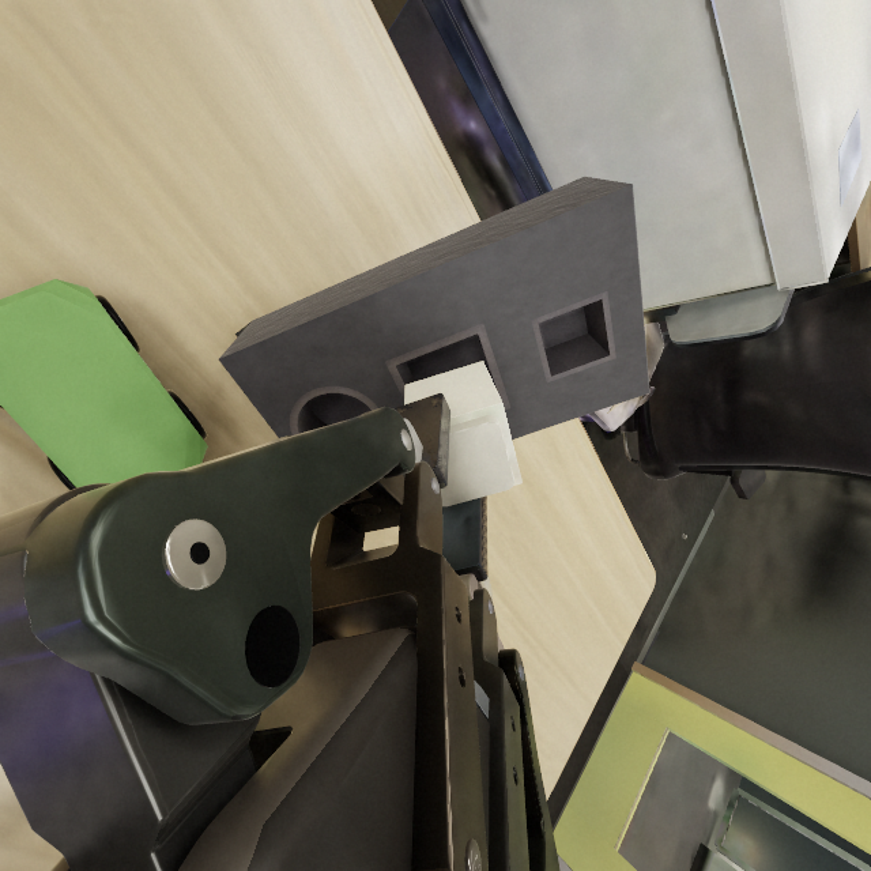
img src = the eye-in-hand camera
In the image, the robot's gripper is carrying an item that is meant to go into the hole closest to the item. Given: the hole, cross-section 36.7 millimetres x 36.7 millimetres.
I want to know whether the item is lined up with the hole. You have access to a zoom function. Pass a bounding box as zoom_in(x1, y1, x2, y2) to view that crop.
zoom_in(300, 220, 580, 500)
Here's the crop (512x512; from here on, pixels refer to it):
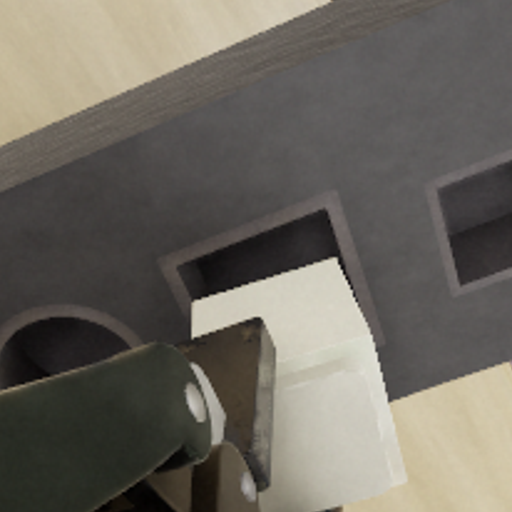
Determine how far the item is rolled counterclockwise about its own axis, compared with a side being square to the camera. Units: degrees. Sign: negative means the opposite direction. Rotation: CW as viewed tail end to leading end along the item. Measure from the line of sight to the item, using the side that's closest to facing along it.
+4.9
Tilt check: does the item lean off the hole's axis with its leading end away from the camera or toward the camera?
away
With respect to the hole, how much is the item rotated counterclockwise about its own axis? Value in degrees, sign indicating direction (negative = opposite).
-4.3
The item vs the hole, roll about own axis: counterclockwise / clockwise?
clockwise
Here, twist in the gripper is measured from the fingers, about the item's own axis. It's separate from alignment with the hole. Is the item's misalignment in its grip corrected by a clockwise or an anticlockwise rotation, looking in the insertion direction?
Anticlockwise
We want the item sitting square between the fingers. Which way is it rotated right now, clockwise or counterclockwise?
Right now it's rotated clockwise, by 5.4°.
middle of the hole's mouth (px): (276, 303)
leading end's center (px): (283, 344)
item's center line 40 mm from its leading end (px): (304, 443)
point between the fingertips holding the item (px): (253, 432)
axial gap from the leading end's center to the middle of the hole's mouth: 18 mm
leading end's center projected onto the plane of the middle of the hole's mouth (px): (275, 305)
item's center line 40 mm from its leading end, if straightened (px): (306, 461)
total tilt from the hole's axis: 5.8°
